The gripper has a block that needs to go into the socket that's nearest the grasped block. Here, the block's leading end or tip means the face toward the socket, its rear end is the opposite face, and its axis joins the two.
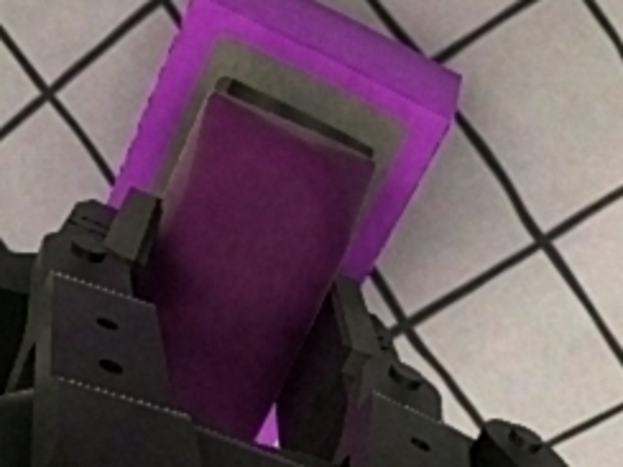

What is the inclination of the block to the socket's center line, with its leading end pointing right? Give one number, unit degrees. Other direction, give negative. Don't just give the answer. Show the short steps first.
Leading end at (219, 272)
30 mm back along its center line: (223, 318)
If it were straight, that would be at (171, 344)
The difference has a component of 50.4 px right
At about 6.04 px/mm, that's 50.4 / 6.04 = 8.3 mm
Its rear end leans asin(8.3 / 30) = 16° that way, so its leading end points left
=> -16

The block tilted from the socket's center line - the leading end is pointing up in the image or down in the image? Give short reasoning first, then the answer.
Leading end at (219, 272)
30 mm back along its center line: (223, 318)
If it were straight, that would be at (171, 344)
The difference has a component of 25.8 px up in the image
At about 5.62 px/mm, that's 25.8 / 5.62 = 4.6 mm
Its rear end leans asin(4.6 / 30) = 9° that way, so its leading end points down in the image
=> down

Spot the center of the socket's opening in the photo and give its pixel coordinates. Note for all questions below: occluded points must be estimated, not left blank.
(233, 252)

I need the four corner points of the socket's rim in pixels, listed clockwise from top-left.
(221, 71), (380, 151), (244, 411), (106, 340)

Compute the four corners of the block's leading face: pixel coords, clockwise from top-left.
(209, 85), (364, 153), (230, 442), (83, 385)

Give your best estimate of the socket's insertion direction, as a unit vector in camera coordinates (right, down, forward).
[0.19, -0.39, 0.90]

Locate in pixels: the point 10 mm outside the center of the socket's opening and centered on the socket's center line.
(219, 271)

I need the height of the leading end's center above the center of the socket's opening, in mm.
11.9

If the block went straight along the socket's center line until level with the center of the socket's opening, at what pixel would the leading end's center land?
(235, 249)
